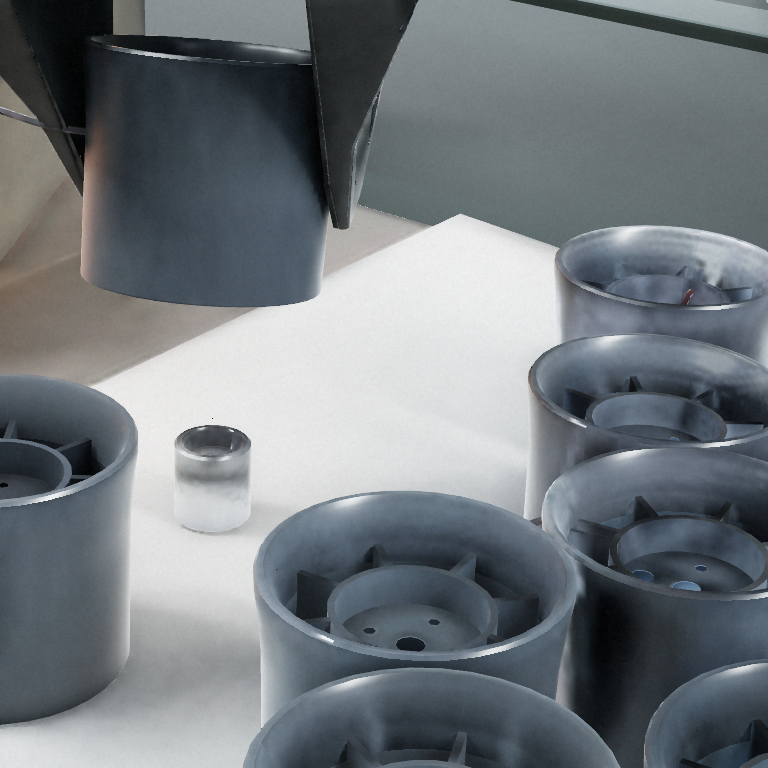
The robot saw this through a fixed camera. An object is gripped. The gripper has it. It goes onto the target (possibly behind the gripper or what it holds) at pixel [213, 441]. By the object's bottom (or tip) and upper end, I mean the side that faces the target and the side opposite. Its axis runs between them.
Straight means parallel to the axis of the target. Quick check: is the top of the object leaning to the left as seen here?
No.
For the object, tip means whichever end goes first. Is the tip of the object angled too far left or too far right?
Too far left
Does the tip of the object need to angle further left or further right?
Further right
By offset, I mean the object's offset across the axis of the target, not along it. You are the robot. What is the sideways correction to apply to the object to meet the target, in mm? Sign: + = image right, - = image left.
+3 mm
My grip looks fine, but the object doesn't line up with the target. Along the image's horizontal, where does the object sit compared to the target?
To the left of it.
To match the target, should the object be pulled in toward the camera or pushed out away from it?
Pushed out
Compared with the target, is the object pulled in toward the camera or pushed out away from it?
Pulled in
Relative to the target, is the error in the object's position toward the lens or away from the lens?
Toward the lens
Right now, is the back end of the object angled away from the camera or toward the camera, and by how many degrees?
Away from the camera, 11 degrees
